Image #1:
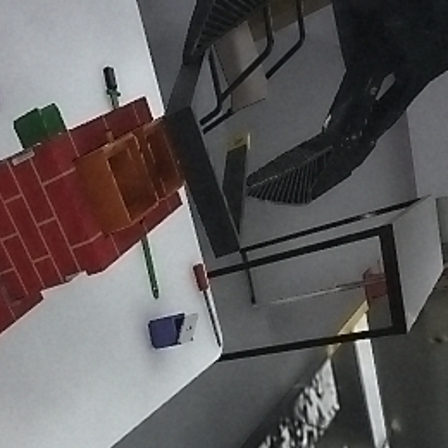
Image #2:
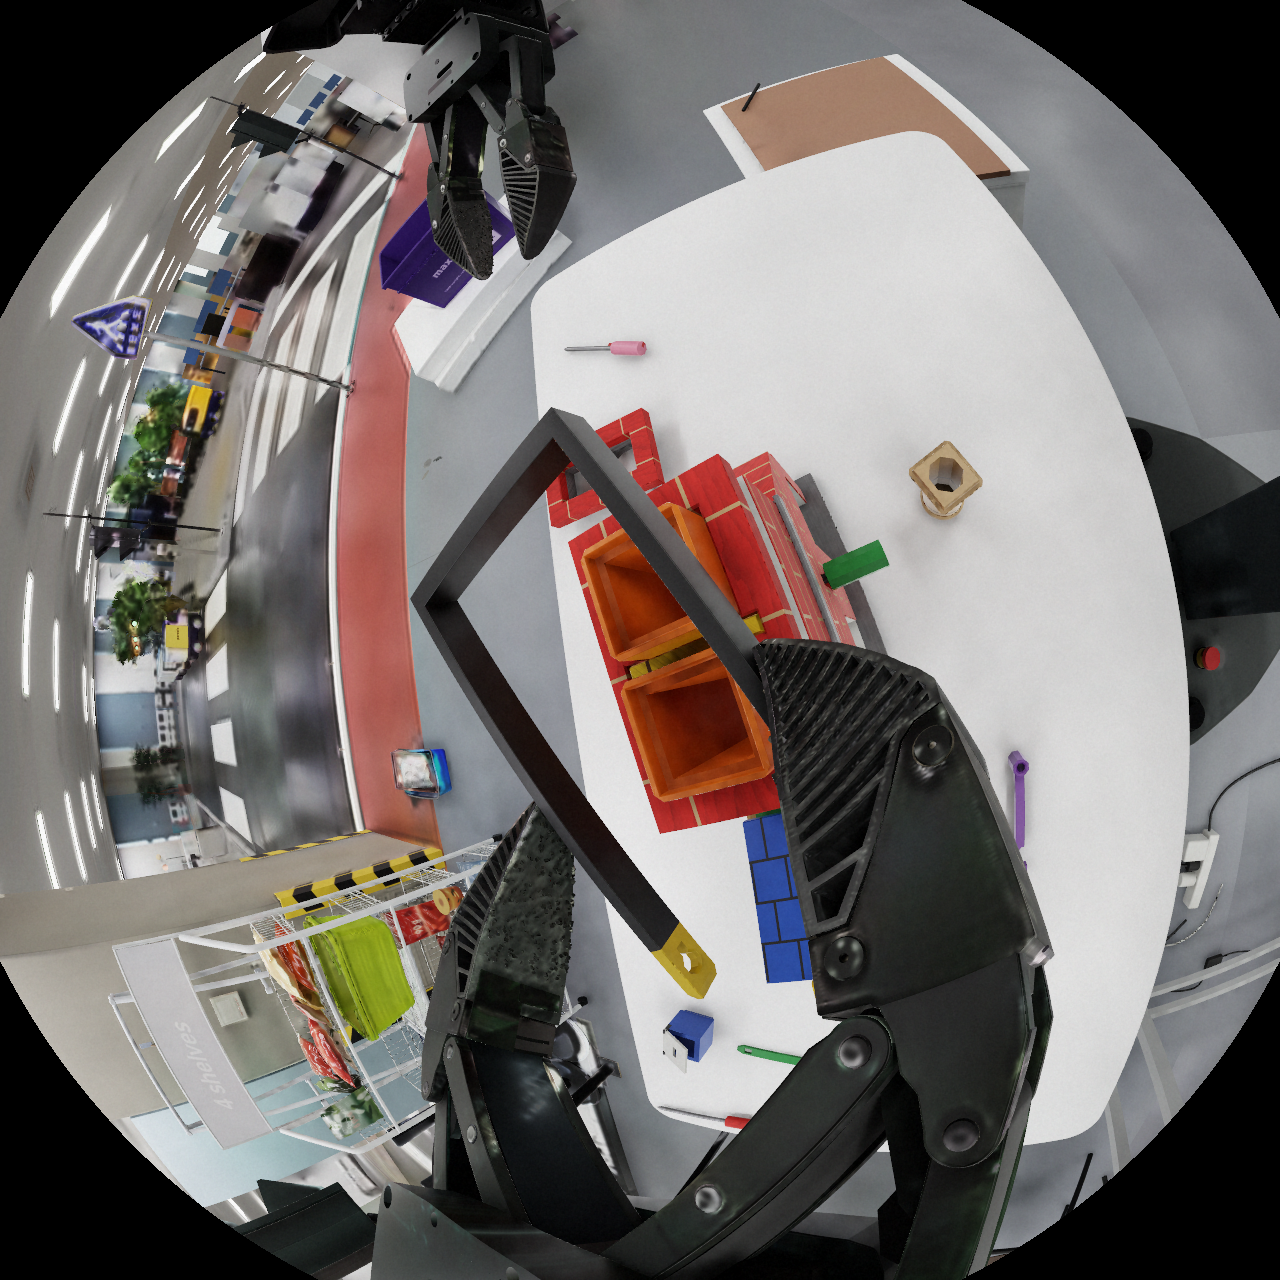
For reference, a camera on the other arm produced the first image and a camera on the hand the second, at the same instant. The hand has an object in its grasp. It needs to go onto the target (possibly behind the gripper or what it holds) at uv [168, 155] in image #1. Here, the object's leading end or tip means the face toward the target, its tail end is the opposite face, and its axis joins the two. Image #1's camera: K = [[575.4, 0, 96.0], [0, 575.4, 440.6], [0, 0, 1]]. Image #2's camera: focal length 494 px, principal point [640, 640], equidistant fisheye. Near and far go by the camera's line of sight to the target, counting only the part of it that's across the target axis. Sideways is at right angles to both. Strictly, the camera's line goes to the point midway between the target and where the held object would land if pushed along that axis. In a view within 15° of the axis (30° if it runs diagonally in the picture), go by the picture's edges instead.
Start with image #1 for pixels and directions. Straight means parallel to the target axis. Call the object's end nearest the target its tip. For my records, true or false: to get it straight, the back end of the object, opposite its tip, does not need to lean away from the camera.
True
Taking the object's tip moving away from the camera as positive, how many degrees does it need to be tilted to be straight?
11°
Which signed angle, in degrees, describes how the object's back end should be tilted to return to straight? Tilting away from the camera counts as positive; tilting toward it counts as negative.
-11°
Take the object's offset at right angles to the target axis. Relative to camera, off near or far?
Near
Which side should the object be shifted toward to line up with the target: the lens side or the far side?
the far side
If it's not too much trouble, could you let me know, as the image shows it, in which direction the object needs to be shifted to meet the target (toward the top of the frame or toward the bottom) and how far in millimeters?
Toward the bottom of the frame, 2.6 mm
